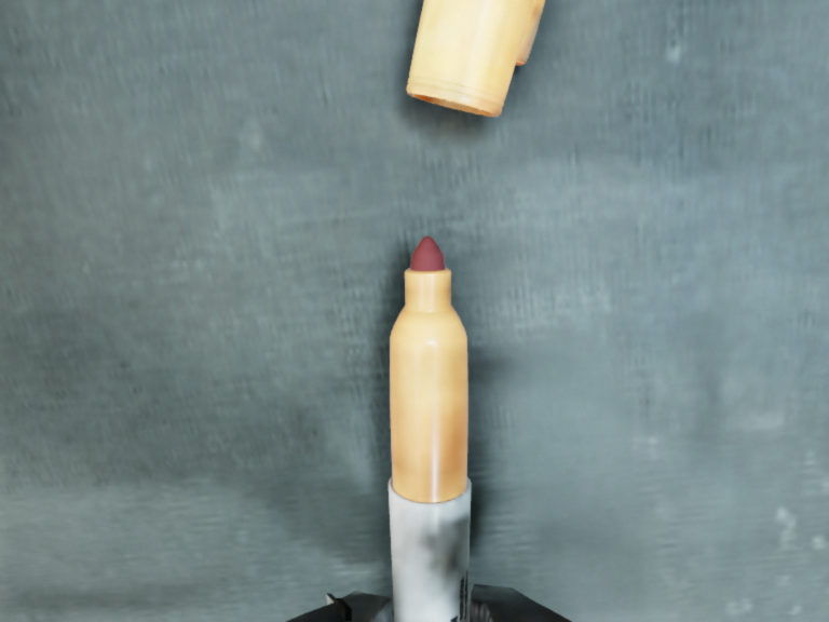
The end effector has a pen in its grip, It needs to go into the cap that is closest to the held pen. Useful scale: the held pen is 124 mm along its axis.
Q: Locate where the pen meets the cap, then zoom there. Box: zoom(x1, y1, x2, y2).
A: zoom(180, 0, 640, 460)
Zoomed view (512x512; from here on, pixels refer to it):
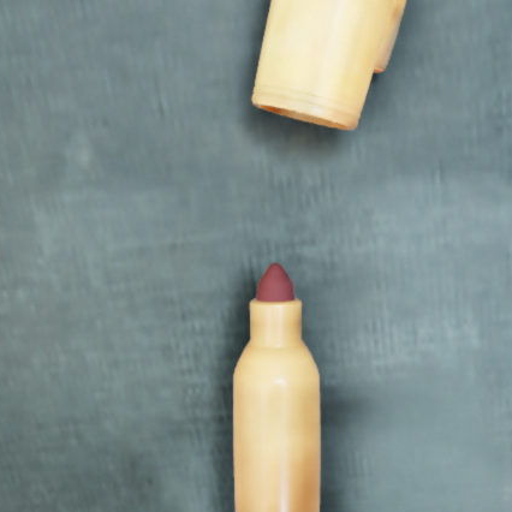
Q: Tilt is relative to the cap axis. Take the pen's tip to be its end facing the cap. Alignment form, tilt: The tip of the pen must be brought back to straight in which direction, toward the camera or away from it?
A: The tip must be brought back 5° toward the camera.
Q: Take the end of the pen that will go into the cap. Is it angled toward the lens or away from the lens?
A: Away from the lens
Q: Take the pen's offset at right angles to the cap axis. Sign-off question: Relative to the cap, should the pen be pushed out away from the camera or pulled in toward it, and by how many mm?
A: Out away from the camera, 4.7 mm
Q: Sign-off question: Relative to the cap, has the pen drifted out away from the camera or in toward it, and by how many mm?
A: In toward the camera, 4.7 mm
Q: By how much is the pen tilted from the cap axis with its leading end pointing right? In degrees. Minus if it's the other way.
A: -14
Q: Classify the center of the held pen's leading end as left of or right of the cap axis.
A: right
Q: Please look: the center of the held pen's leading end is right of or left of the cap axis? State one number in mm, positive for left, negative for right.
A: -0.9
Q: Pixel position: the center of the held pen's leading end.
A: (275, 262)
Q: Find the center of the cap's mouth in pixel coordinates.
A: (303, 117)
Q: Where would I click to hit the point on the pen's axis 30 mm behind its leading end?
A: (277, 489)
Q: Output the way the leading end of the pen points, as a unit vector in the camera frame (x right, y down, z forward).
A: [-0.01, -0.98, -0.22]
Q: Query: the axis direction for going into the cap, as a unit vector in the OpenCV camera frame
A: [0.23, -0.93, -0.30]
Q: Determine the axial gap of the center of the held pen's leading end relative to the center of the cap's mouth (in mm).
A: 17.1 mm
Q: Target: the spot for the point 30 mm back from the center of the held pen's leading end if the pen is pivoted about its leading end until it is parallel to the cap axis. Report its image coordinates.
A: (222, 474)
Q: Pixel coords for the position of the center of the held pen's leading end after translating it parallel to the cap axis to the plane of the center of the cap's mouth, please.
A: (311, 116)
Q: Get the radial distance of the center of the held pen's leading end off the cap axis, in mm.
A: 4.8 mm
